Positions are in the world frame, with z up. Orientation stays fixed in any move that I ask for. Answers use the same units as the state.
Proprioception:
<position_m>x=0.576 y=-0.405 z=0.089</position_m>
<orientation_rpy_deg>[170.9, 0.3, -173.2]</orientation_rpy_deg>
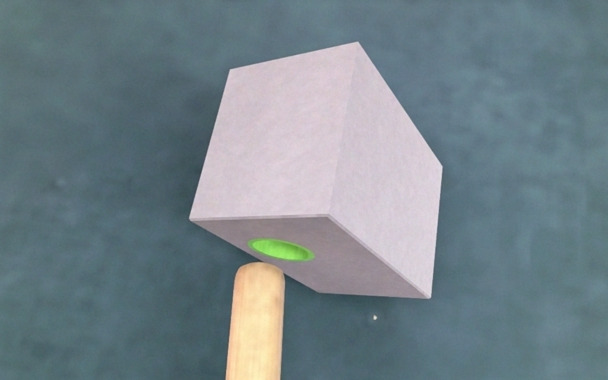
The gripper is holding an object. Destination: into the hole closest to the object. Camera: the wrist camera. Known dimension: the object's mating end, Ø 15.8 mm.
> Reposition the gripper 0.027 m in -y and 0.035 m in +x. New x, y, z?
x=0.611 y=-0.432 z=0.089
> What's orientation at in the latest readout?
[170.9, 0.3, -173.2]
